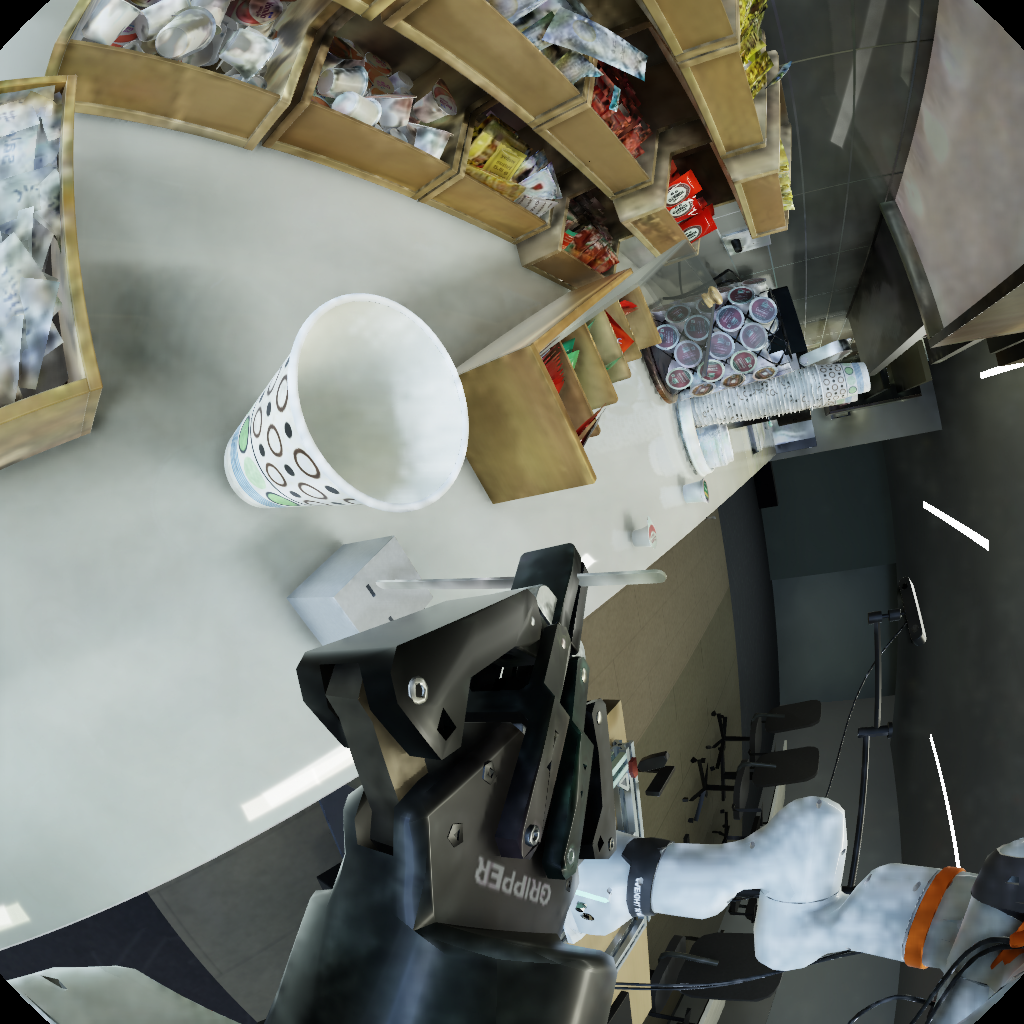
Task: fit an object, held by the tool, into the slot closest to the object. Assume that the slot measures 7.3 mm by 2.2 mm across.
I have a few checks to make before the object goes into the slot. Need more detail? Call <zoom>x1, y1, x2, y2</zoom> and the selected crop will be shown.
<zoom>340, 530, 440, 630</zoom>
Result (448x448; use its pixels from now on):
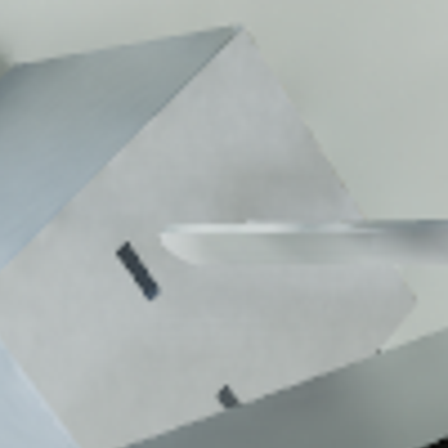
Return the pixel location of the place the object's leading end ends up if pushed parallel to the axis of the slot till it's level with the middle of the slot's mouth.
(138, 247)
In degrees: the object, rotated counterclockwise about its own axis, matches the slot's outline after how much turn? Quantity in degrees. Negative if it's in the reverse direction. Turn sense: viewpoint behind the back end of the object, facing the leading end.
-16.5
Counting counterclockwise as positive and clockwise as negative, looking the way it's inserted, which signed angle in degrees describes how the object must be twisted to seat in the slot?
-16.5°
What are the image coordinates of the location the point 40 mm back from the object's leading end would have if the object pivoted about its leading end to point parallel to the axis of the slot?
(423, 227)
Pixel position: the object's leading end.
(170, 245)
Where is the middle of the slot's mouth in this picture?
(138, 271)
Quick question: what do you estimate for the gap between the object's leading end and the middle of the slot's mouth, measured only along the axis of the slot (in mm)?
6 mm
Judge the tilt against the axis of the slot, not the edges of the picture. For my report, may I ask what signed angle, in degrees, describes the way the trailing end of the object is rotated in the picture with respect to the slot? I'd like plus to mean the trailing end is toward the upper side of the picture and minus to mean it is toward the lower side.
-2.2°
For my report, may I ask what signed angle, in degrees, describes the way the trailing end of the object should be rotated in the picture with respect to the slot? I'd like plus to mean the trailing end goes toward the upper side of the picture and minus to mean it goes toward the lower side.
+2.2°
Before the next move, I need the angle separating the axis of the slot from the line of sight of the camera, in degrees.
36.6°
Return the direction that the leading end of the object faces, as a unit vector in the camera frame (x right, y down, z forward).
[-0.81, 0.11, 0.57]
